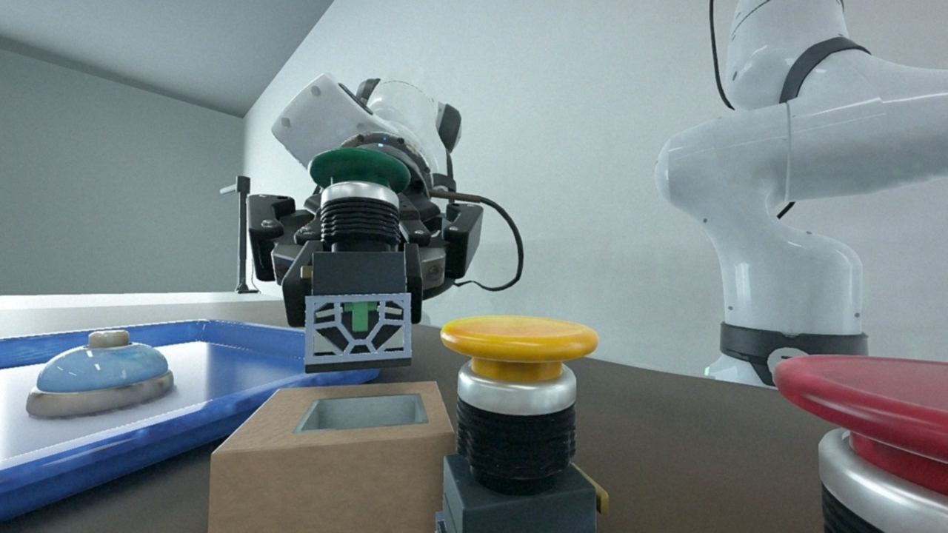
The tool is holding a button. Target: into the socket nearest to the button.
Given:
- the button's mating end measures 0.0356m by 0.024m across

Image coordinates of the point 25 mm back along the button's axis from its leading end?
x=363, y=299
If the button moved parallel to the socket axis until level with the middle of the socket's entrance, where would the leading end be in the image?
x=361, y=410
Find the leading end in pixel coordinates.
x=362, y=366
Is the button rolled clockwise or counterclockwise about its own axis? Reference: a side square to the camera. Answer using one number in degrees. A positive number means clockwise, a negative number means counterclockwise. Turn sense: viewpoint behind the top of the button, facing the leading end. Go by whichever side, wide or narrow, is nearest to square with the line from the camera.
+4.5
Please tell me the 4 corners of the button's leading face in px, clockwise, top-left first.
x=304, y=374, x=318, y=366, x=408, y=360, x=411, y=366
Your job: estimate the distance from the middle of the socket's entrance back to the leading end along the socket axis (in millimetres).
16.3
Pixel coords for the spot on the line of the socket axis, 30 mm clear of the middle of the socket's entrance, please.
x=369, y=329
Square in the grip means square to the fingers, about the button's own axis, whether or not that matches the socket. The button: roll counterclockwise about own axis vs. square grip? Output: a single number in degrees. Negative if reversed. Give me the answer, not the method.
+0.2
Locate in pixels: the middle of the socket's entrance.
x=367, y=410
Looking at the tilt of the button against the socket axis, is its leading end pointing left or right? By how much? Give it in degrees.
1.2 deg right
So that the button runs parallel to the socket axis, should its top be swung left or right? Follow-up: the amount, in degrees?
1.2 deg right
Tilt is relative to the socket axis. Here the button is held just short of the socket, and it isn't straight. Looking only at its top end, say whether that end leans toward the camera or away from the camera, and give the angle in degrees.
Away from the camera, 8.5°
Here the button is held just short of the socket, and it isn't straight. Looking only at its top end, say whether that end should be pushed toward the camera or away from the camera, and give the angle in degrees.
Toward the camera, 8.5°
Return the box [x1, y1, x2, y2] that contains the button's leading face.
[304, 360, 411, 374]
